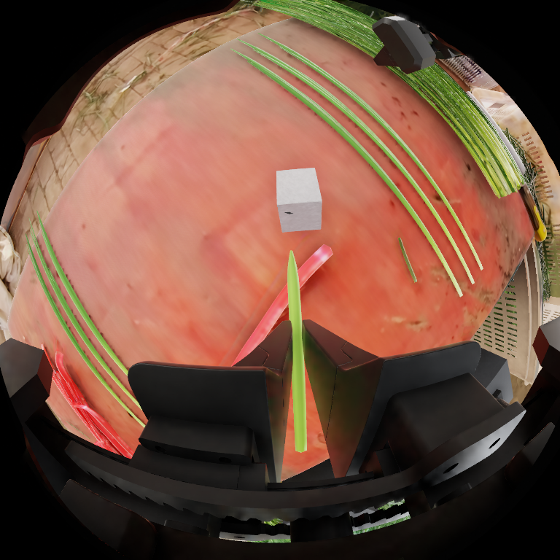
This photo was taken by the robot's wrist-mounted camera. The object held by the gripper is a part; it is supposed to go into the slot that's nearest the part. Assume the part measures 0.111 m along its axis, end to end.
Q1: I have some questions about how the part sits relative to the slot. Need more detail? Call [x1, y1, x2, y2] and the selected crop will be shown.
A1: [250, 160, 370, 280]
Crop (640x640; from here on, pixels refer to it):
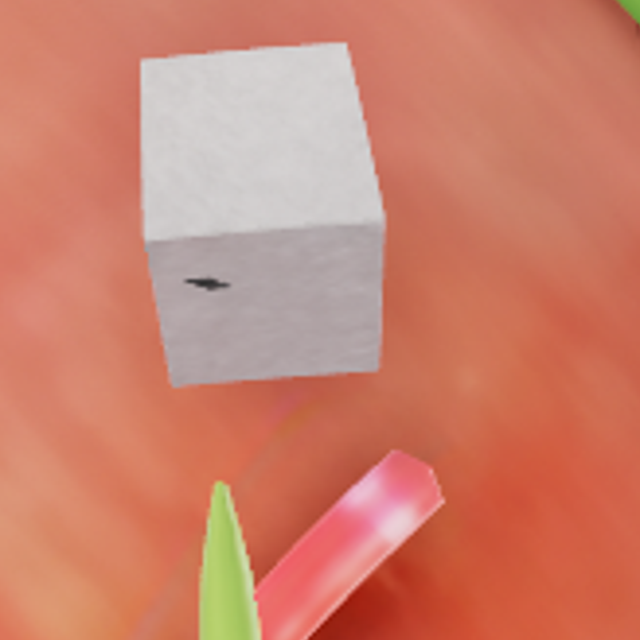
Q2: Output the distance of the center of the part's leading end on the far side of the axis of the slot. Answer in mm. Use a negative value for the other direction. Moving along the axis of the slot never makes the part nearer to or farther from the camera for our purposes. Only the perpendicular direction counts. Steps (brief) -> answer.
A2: Leading end at (220, 481), slot at (209, 283)
Gap along the axis ≈ 29.2 mm
Pushed straight in, it lands at (209, 295)
Its miss has a component of 11.4 px away from the camera
Scale that way ≈ 5.38 px/mm
Offset = 11.4 / 5.38 = 2.1 mm
Final answer: +2.1
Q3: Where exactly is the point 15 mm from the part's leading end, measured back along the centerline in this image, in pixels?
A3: (228, 596)
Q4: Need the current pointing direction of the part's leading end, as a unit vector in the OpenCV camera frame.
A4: [-0.03, -0.89, 0.46]
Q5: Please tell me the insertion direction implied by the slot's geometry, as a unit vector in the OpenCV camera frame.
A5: [-0.02, -0.89, 0.45]
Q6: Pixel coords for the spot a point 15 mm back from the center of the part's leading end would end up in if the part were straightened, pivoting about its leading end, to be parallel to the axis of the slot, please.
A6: (226, 597)
